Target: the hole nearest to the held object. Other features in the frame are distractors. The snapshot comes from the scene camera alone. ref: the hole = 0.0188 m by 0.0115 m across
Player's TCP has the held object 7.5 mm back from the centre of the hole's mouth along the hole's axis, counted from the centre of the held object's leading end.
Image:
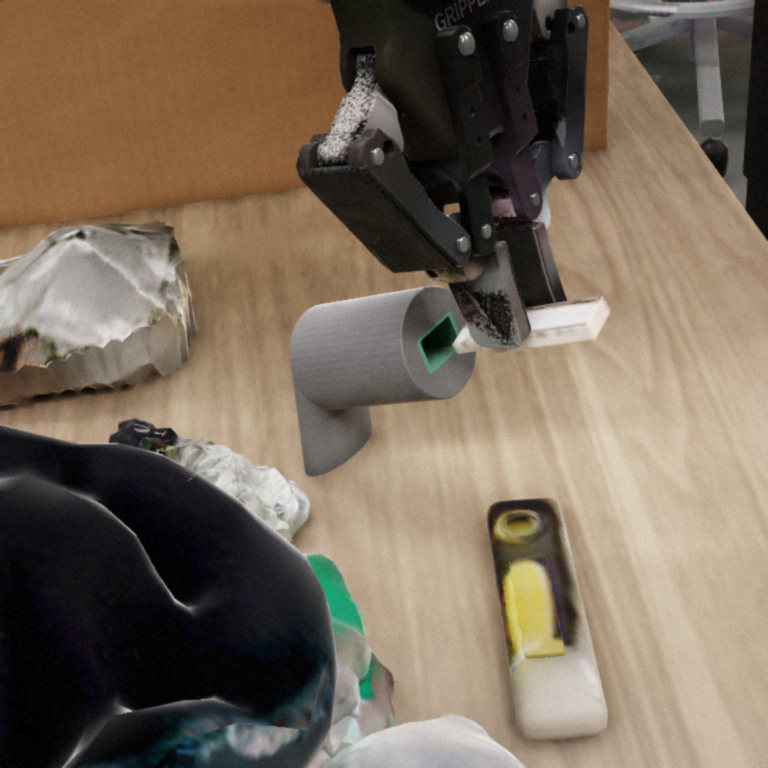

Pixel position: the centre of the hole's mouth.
(440, 342)
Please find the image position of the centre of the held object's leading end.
(461, 338)
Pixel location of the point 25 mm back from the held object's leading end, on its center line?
(517, 330)
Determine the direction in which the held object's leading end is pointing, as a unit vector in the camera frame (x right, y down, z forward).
[-0.73, 0.09, 0.68]
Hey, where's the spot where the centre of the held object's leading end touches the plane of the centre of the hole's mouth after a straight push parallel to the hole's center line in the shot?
(445, 340)
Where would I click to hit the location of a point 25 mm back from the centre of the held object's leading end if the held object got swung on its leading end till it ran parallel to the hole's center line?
(517, 331)
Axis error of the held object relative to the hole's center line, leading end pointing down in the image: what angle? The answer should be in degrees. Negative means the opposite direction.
1
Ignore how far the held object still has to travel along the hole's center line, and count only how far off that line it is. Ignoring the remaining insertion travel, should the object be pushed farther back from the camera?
No.
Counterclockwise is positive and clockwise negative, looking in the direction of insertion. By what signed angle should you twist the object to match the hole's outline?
-15°
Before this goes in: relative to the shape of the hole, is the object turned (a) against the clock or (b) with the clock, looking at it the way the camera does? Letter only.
a
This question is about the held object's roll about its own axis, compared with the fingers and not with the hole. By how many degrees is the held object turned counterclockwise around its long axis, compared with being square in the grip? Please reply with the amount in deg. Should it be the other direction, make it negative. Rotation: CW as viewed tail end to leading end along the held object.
12
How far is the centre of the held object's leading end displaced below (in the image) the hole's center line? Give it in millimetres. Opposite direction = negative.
0
